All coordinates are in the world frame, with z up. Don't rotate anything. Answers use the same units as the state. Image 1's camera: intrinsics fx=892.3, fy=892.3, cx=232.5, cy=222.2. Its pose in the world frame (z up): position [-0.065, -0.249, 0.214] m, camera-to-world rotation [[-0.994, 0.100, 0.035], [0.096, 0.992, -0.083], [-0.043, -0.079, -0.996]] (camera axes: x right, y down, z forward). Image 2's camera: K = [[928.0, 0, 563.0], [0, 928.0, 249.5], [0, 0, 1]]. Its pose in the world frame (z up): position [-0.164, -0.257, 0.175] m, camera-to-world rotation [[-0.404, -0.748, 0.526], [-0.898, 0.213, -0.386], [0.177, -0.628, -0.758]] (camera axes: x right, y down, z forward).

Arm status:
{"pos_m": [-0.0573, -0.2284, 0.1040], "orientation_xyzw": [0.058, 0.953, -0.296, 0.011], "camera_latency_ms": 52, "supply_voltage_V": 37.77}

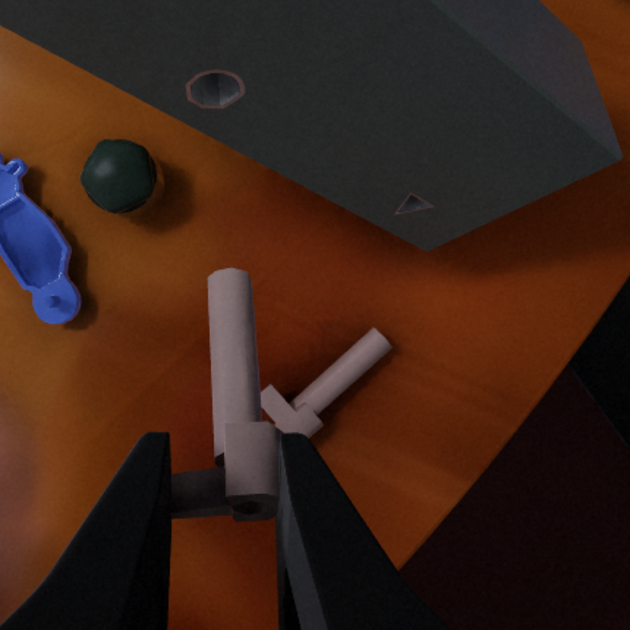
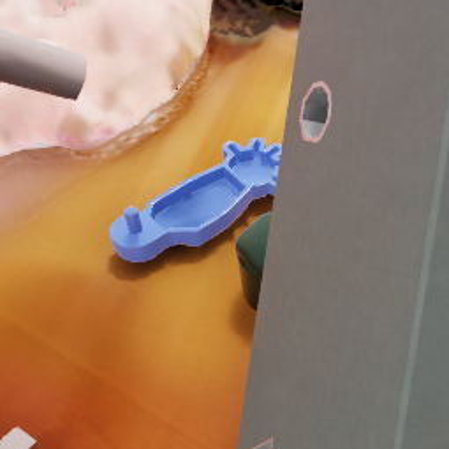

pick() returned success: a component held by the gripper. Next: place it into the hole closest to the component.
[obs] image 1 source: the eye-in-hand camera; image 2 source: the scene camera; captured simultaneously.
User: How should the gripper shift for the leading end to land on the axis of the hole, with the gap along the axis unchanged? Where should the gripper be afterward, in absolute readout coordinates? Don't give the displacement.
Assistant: [-0.0574, -0.2296, 0.1064]
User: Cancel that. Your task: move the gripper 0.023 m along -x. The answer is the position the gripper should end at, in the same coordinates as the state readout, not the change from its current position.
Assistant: [-0.0803, -0.2284, 0.1040]
